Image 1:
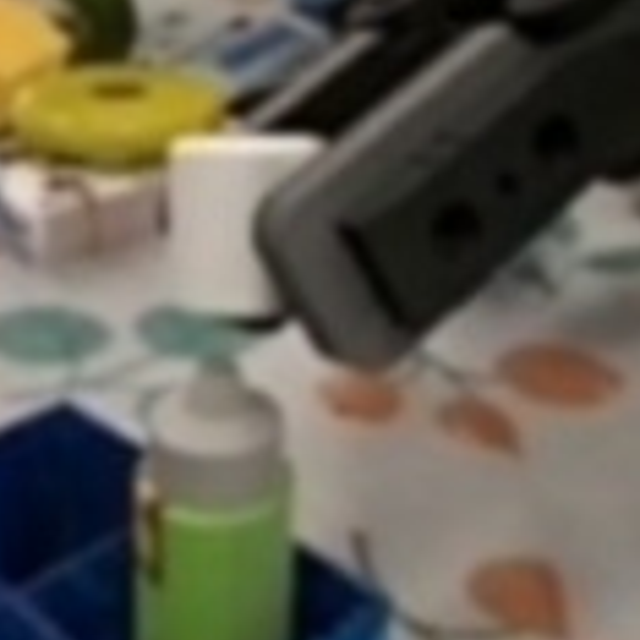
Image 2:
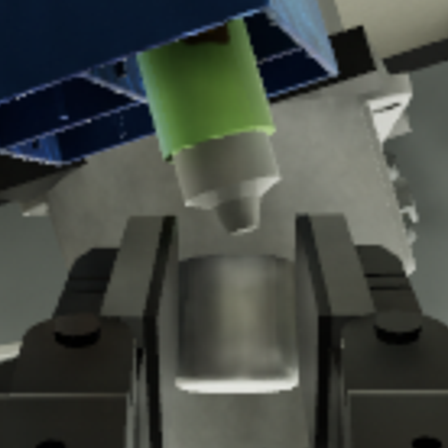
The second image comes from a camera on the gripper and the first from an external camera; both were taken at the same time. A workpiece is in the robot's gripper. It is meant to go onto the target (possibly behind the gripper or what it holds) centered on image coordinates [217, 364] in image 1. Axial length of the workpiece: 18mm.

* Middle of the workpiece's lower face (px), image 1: (247, 303)
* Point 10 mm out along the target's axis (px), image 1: (218, 281)
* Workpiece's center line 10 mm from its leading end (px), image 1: (248, 214)
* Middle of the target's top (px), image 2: (243, 230)
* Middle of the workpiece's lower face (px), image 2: (236, 265)
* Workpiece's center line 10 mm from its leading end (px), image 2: (236, 331)
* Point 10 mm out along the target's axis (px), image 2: (261, 293)
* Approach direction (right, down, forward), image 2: [-0.27, -0.95, 0.19]
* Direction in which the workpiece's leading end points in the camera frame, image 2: [0.00, -0.95, 0.32]
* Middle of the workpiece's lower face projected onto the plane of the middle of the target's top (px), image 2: (226, 232)
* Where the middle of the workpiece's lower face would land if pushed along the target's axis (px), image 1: (246, 343)
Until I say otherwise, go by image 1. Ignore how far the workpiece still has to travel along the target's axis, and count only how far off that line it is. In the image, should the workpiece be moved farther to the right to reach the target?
No
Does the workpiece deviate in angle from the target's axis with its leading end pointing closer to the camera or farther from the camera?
Closer
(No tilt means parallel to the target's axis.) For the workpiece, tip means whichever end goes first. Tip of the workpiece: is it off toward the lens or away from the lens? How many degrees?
Toward the lens, 17.0°
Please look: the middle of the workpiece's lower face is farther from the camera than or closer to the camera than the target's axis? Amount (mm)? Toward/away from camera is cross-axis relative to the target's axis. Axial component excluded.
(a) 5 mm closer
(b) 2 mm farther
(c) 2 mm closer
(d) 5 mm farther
d
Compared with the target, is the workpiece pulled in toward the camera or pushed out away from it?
Pushed out
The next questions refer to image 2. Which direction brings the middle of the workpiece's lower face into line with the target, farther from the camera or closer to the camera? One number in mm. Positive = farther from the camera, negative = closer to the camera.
5
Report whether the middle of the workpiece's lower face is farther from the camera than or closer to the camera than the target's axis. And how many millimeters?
5 mm closer
